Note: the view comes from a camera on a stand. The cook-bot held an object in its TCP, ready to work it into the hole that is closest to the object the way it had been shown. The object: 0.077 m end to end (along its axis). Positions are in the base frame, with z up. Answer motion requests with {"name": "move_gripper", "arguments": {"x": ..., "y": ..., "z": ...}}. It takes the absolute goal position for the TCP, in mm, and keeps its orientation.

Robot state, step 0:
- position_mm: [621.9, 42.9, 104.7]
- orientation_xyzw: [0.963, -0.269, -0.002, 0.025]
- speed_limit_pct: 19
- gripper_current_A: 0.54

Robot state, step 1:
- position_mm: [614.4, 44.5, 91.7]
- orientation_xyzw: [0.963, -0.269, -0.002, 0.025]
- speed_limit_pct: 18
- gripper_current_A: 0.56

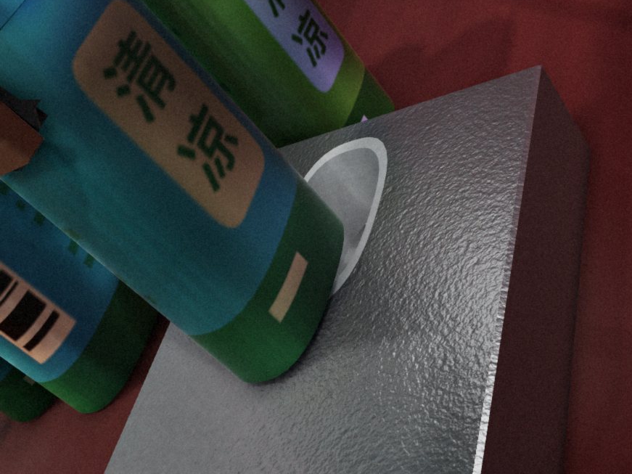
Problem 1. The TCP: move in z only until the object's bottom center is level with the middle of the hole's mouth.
{"name": "move_gripper", "arguments": {"x": 614.4, "y": 44.5, "z": 90.0}}
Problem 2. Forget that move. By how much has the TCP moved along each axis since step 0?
[-7.5, 1.6, -13.0]
